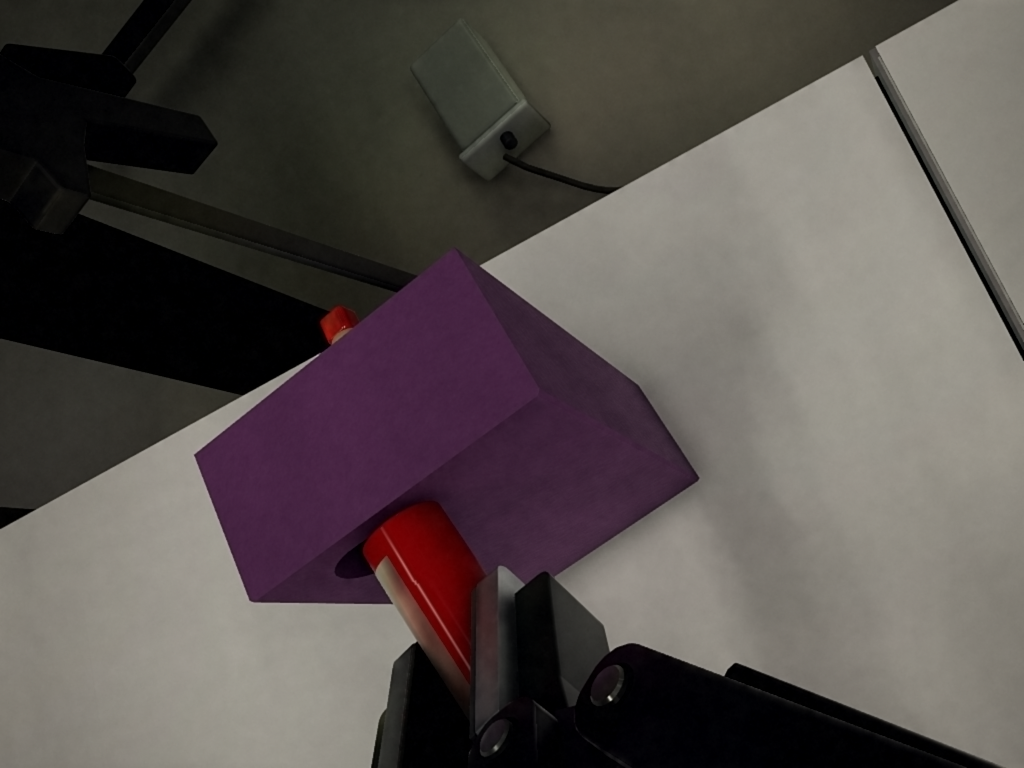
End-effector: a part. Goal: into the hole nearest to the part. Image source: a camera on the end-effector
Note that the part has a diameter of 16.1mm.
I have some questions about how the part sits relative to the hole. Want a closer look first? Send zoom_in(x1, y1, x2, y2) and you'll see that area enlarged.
zoom_in(270, 370, 540, 640)
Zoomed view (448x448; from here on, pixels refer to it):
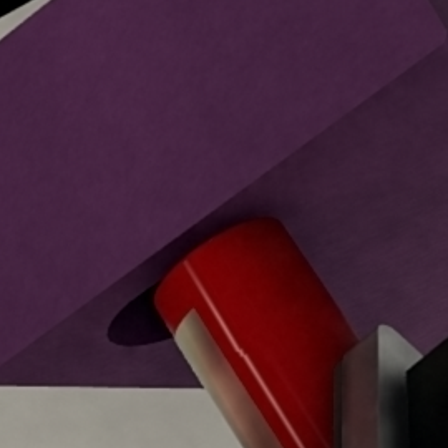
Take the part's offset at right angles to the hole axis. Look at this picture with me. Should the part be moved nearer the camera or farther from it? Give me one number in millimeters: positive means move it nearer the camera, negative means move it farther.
-11.0 mm
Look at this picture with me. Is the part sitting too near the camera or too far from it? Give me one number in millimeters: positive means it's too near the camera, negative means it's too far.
+11.0 mm
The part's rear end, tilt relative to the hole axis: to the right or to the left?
right
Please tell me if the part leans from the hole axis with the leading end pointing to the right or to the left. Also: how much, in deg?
left, 7 degrees
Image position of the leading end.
[217, 262]
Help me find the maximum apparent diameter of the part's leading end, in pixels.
151 px
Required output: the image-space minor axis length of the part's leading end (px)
49 px
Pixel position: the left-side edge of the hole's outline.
[108, 340]
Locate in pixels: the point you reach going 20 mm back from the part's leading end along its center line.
[317, 415]
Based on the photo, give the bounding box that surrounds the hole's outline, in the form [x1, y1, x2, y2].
[107, 249, 274, 346]
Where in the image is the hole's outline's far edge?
[205, 324]
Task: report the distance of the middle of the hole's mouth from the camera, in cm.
17.6 cm
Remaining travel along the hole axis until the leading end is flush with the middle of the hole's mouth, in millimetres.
1.3 mm
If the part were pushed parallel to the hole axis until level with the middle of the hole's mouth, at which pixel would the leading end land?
[212, 251]
